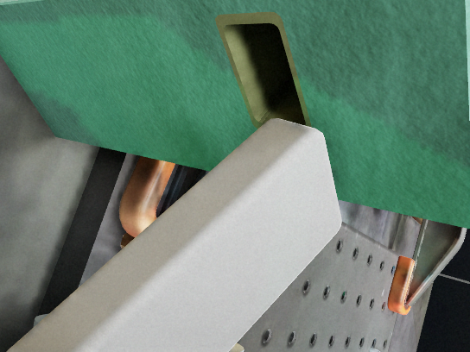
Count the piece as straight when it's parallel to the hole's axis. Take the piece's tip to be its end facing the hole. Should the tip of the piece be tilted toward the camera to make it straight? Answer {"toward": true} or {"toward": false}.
{"toward": false}
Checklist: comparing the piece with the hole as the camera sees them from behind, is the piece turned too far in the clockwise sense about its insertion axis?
No
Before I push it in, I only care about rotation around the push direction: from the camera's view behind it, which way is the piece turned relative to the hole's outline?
Counterclockwise
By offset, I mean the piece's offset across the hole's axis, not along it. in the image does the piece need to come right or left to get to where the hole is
left
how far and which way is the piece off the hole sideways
12 mm right
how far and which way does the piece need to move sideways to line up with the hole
12 mm left
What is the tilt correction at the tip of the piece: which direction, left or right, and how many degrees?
Left, 9.7°
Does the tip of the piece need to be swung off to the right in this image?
No.
